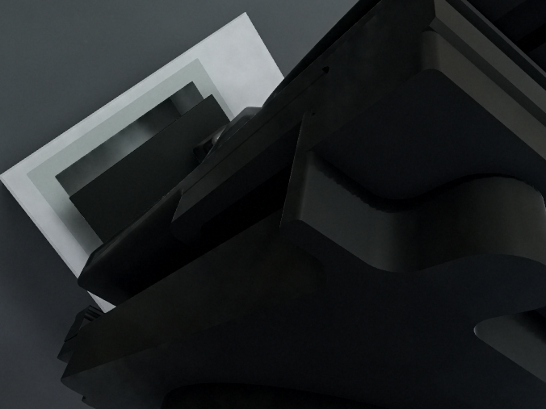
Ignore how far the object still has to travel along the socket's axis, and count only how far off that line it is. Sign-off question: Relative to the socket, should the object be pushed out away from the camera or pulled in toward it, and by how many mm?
In toward the camera, 2.3 mm

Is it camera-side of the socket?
No.

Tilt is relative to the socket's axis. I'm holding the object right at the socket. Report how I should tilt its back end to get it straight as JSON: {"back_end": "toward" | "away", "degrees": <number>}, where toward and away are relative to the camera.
{"back_end": "away", "degrees": 4.4}

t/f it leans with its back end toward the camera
true

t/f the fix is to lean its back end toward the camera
false

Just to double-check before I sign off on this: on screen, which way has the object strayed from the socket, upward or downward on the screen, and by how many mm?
Downward, 7.8 mm

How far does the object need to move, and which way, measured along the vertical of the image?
7.8 mm toward the top
